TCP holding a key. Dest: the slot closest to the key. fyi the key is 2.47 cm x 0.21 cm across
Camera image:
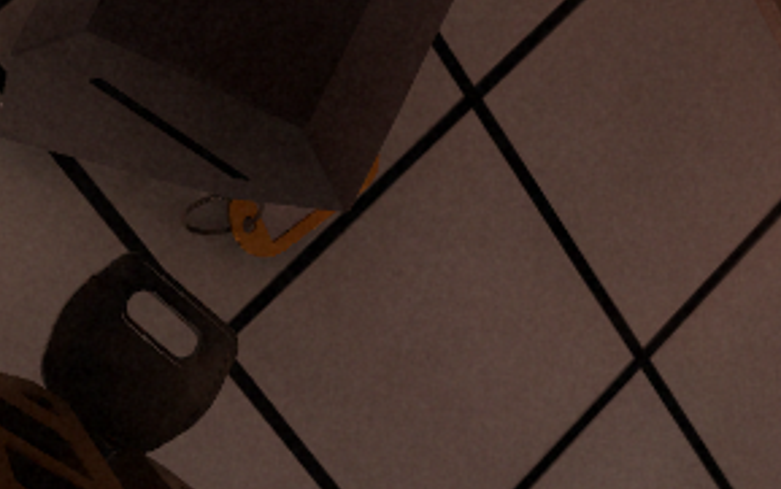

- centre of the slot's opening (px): (172,132)
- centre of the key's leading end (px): (189,292)
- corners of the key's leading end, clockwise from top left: (132,244), (135,244), (246,340), (240,337)
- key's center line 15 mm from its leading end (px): (119,376)
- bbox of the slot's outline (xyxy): [86, 77, 252, 180]
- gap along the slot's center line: 17 mm
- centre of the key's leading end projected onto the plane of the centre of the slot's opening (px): (244,180)
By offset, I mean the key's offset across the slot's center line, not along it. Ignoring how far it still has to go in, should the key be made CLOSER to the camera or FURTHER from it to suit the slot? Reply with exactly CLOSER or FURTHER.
CLOSER
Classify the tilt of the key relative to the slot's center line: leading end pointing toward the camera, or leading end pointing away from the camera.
away
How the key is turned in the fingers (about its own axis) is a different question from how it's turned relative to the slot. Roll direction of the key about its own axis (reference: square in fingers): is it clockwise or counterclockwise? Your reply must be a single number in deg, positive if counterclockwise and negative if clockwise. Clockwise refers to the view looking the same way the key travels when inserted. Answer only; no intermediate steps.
+9
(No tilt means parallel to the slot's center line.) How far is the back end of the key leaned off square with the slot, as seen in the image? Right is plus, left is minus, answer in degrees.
-13°
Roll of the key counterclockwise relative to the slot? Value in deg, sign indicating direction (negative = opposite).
+17
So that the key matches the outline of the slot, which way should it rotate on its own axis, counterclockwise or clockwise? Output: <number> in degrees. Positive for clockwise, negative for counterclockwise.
+17
